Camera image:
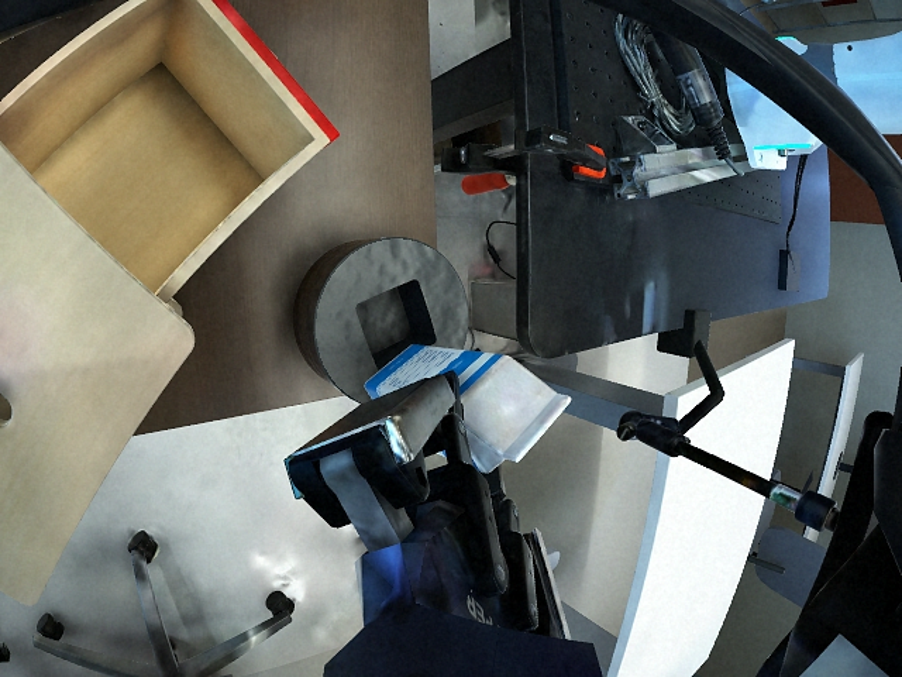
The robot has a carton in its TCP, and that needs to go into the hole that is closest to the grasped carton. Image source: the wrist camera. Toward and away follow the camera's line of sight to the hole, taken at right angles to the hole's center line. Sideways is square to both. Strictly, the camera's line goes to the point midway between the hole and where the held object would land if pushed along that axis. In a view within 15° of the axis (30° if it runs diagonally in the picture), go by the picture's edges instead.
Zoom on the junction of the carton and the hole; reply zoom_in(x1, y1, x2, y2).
zoom_in(270, 230, 570, 530)
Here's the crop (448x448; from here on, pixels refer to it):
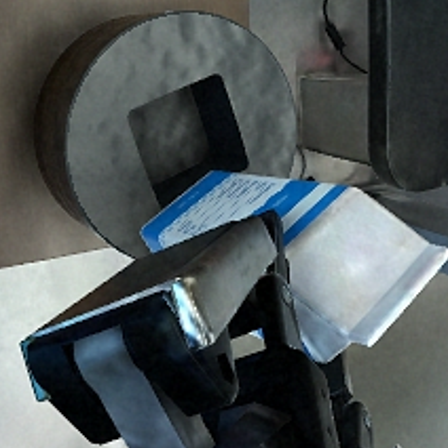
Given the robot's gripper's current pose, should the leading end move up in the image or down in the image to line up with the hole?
Up
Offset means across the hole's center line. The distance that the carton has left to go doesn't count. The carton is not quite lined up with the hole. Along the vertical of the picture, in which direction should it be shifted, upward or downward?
Upward
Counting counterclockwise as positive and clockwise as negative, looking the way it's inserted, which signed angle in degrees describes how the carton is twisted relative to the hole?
10°
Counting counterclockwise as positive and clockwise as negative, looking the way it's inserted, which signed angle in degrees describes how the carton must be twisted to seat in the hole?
-10°
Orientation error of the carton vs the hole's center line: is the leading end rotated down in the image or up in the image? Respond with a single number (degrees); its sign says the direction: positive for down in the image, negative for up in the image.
6
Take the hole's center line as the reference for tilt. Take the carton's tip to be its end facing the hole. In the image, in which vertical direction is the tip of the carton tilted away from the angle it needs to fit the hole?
Down
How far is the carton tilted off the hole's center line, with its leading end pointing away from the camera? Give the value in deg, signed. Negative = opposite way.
-1
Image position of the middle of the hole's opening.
(191, 141)
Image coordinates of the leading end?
(200, 238)
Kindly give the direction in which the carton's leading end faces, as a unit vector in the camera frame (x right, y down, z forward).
[-0.60, -0.05, 0.80]
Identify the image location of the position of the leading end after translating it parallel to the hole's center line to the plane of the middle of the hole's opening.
(182, 228)
